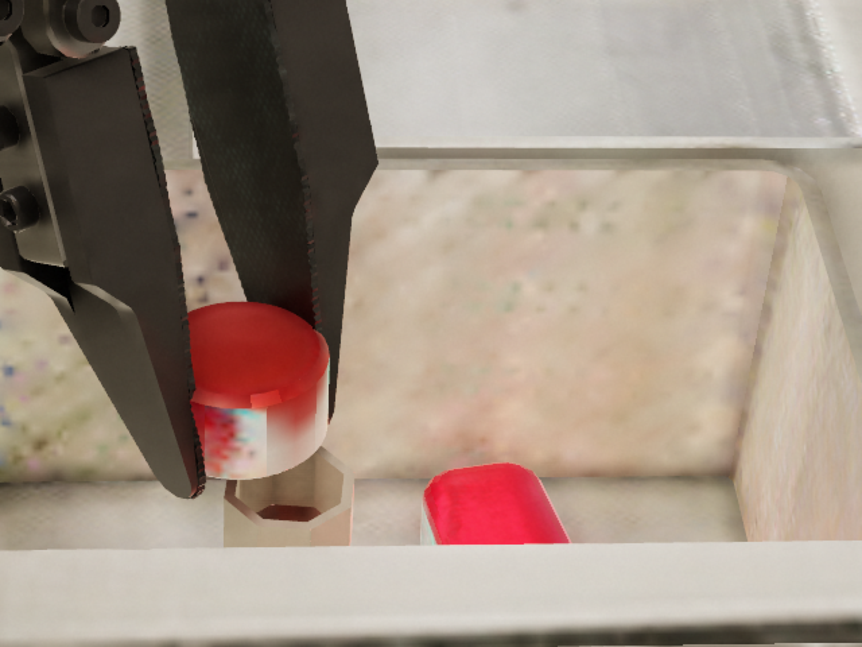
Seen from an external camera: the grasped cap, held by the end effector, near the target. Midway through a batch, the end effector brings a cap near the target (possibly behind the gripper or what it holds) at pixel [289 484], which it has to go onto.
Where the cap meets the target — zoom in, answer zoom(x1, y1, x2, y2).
zoom(100, 230, 470, 600)
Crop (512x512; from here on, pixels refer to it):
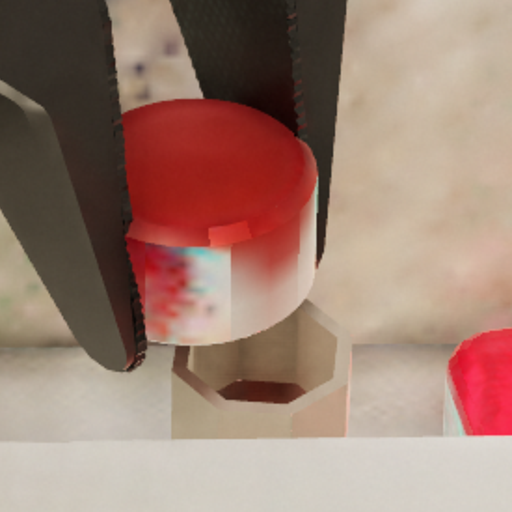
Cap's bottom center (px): [193, 273]
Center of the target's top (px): [261, 352]
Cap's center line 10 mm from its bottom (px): [192, 186]
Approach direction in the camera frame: [-0.05, 0.78, 0.62]
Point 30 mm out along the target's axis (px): [268, 102]
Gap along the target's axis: 8 mm
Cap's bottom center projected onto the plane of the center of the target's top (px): [192, 340]
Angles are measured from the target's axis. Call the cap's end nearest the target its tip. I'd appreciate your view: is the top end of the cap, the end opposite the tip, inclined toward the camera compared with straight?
No
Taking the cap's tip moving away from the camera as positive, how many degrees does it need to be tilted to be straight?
3.2°
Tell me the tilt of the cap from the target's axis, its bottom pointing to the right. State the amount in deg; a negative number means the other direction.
1.0
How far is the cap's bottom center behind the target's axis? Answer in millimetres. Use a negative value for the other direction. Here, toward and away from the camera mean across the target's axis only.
2
